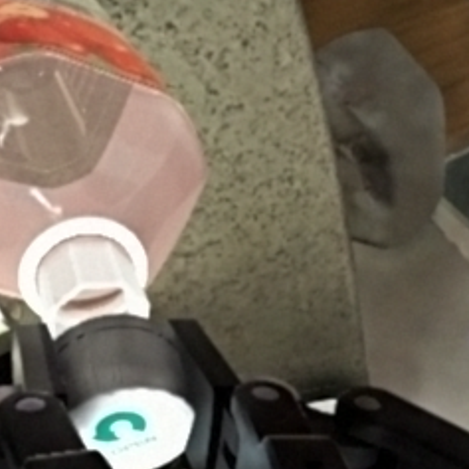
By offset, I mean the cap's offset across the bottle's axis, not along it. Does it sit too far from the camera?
Yes.
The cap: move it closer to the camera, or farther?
Closer
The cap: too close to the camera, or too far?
Too far
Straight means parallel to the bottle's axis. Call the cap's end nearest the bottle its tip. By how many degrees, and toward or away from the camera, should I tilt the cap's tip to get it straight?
4 degrees, away from the camera.
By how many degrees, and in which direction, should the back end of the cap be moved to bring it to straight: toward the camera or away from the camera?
4°, toward the camera
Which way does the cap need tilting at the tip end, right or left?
Left
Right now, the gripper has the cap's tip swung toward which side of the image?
Right
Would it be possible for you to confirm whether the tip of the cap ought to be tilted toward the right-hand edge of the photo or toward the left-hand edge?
It ought to be tilted toward the left-hand edge.
